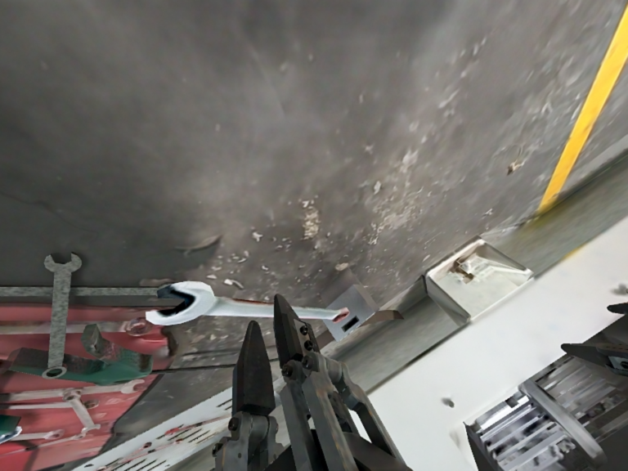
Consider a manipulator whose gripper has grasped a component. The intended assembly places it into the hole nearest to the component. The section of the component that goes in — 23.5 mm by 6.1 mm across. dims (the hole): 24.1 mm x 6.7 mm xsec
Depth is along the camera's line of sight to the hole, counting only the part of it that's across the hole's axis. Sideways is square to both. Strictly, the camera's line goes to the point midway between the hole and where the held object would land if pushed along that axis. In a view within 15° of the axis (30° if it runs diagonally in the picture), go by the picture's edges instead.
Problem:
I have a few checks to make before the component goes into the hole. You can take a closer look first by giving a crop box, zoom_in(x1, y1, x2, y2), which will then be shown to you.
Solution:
zoom_in(280, 260, 380, 360)
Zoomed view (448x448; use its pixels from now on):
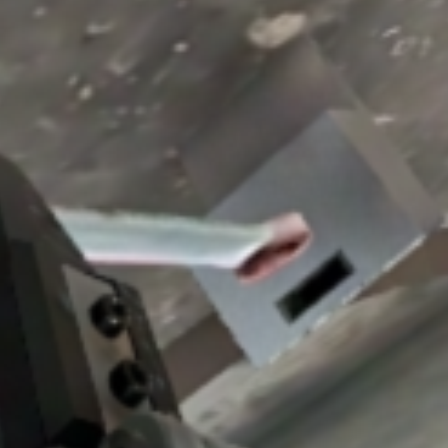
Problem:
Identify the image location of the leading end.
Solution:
(287, 249)
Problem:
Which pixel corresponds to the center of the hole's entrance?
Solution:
(314, 287)
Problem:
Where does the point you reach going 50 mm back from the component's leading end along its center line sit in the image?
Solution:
(201, 243)
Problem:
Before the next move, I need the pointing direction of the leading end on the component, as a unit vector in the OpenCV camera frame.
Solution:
[0.53, 0.31, 0.79]
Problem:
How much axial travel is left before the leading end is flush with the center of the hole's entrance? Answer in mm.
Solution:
Unclear at this size: roughly 5 to 39 mm. A closer look would settle it.
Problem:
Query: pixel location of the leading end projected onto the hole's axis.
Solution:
(277, 308)
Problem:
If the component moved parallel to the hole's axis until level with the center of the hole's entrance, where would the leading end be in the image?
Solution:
(323, 234)
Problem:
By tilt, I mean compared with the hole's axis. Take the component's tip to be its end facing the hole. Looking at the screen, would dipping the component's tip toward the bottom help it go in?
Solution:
No
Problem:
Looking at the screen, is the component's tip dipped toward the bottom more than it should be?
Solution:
Yes
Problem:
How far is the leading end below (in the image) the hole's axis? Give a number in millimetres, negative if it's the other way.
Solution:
-12.6
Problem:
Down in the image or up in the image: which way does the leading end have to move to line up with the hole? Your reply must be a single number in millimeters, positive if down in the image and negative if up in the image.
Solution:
+12.6
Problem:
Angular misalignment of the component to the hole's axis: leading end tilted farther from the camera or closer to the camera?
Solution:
Closer
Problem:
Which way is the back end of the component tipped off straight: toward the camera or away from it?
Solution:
The back end is tipped away from the camera.
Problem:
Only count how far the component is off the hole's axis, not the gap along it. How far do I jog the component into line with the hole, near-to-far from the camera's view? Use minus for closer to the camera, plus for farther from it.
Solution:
+10.0 mm
